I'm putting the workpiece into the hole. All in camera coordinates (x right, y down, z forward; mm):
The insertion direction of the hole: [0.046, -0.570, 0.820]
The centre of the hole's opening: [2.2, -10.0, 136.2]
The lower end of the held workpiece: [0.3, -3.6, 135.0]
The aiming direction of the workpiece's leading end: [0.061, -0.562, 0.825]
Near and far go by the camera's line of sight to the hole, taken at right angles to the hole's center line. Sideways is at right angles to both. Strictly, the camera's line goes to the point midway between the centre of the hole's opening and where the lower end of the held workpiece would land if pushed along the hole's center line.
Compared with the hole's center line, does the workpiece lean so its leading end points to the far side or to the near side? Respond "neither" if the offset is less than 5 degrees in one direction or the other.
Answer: neither
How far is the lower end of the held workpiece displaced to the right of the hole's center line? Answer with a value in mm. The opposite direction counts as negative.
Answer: -1.4
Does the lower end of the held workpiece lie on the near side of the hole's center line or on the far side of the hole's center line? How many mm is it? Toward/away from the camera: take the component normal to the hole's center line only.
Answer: Far side, 4.7 mm
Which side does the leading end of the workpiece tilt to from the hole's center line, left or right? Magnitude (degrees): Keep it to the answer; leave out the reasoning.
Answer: Right, 0.9 degrees
